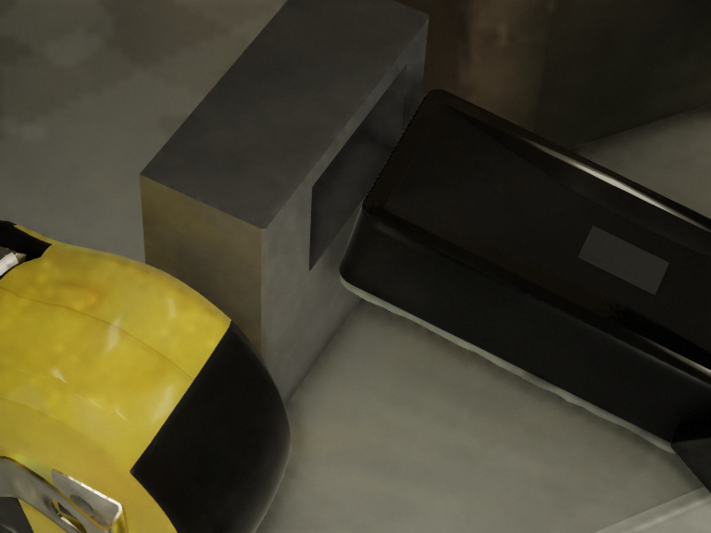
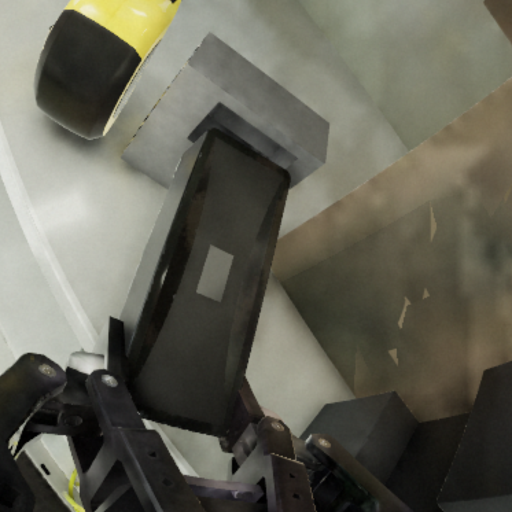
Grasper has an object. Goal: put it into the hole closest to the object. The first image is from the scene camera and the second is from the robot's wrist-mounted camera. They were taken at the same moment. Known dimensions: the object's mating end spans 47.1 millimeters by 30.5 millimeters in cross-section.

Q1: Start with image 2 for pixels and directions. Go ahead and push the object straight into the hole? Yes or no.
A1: No. Tilt the object's rear end 12 deg nearer to the camera, pivoting on its leading end. Shift the object 3.7 mm nearer to the camera. Then slide it straight in.
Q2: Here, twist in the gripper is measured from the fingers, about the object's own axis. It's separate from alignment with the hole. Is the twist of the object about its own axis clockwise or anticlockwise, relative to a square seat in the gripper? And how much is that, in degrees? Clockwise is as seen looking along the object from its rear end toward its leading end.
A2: 1 deg clockwise
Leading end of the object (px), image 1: (381, 182)
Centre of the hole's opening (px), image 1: (358, 167)
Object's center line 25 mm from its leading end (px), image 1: (471, 227)
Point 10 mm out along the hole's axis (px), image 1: (394, 182)
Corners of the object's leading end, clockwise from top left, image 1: (429, 85), (402, 159), (332, 280), (357, 208)
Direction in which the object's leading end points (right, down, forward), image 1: [-0.89, -0.44, 0.08]
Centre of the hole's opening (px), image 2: (241, 148)
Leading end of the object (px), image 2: (236, 161)
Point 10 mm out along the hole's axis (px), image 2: (236, 161)
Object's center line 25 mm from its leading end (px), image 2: (222, 204)
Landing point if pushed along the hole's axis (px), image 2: (239, 153)
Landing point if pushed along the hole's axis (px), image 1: (360, 173)
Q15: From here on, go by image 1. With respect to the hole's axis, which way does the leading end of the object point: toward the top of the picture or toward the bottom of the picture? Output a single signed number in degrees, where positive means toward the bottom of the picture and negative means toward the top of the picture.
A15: -3
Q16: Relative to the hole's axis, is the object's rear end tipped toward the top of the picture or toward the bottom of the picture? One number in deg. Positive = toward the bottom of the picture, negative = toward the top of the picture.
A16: 3
